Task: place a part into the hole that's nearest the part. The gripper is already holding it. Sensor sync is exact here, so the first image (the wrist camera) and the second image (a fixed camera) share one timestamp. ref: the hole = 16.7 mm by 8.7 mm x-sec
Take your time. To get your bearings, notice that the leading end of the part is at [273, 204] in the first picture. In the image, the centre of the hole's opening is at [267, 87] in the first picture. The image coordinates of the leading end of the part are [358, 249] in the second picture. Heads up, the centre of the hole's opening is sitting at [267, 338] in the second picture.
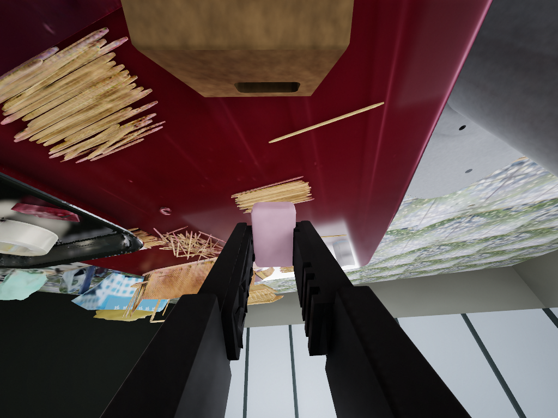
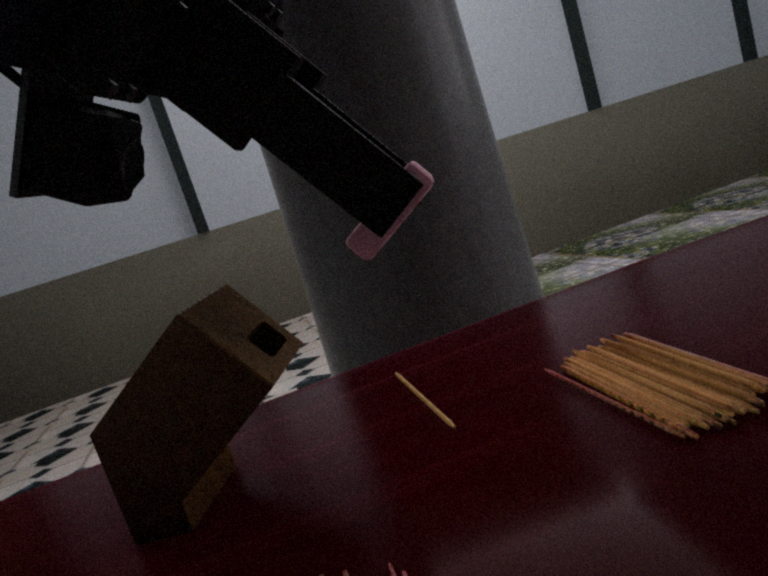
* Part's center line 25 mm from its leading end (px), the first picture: [274, 260]
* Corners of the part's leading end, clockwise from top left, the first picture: [253, 200], [293, 200], [296, 207], [250, 208]
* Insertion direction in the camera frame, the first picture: [-0.02, -0.93, -0.36]
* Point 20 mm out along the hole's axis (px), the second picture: [311, 281]
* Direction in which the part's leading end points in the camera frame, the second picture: [-0.63, 0.74, 0.22]
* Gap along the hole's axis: 34.3 mm
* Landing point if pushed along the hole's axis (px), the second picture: [281, 347]
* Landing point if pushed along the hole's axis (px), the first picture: [270, 92]
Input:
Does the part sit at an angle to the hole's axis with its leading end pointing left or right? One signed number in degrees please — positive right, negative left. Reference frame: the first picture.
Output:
0
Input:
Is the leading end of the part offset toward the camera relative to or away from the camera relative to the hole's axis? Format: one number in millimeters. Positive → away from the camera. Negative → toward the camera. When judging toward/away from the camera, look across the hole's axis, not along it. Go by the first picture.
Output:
4.4
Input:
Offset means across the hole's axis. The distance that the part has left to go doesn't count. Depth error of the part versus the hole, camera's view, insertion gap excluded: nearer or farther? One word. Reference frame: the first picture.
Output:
farther
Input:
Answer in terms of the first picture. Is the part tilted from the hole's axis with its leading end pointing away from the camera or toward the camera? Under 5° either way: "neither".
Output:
neither
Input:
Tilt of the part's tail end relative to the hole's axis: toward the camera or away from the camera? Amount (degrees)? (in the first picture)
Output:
Away, 1°
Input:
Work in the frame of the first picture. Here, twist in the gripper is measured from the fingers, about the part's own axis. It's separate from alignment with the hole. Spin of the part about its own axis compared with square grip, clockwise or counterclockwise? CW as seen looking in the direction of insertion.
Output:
Counterclockwise
